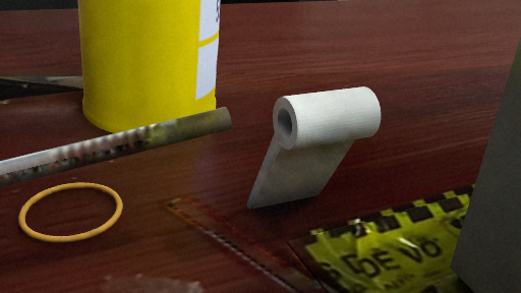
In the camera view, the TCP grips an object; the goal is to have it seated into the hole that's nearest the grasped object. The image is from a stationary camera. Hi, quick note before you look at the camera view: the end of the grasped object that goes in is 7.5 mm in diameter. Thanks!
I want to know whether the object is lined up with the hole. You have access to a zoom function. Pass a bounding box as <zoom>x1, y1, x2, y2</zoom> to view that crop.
<zoom>140, 20, 330, 210</zoom>
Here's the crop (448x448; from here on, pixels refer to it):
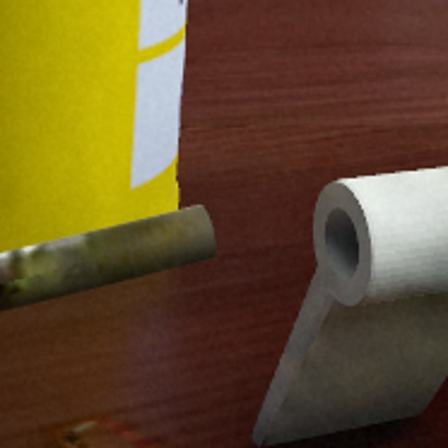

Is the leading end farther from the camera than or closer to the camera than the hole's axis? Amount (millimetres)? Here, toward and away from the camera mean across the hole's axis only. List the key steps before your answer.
Leading end at (206, 231), hole at (341, 244)
Gap along the axis ≈ 15.8 mm
Pushed straight in, it lands at (313, 217)
Its miss has a component of 24.7 px farther from the camera
Scale that way ≈ 3.31 px/mm
Offset = 24.7 / 3.31 = 7.5 mm
Answer: 7.5 mm farther

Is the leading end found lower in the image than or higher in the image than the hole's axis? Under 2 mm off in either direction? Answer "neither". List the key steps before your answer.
Leading end at (206, 231), hole at (341, 244)
Gap along the axis ≈ 15.8 mm
Pushed straight in, it lands at (313, 217)
Its miss has a component of 30.1 px up in the image
Scale that way ≈ 7.4 px/mm
Offset = 30.1 / 7.4 = 4.1 mm
Answer: Higher

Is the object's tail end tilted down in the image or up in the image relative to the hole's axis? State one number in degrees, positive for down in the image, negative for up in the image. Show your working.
Leading end at (206, 231)
20 mm back along its center line: (61, 268)
If it were straight, that would be at (61, 250)
The difference has a component of 17.5 px down in the image
At about 7.83 px/mm, that's 17.5 / 7.83 = 2.2 mm
Its tail end leans asin(2.2 / 20) = 6° that way, so its leading end points up in the image
Answer: +6

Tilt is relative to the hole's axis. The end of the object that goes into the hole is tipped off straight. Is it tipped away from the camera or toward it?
toward

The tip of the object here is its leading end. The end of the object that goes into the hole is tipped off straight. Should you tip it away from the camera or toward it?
away

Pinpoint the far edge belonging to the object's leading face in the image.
(200, 232)

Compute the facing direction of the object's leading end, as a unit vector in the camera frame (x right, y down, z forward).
[0.92, -0.25, 0.29]

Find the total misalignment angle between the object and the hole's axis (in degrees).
10
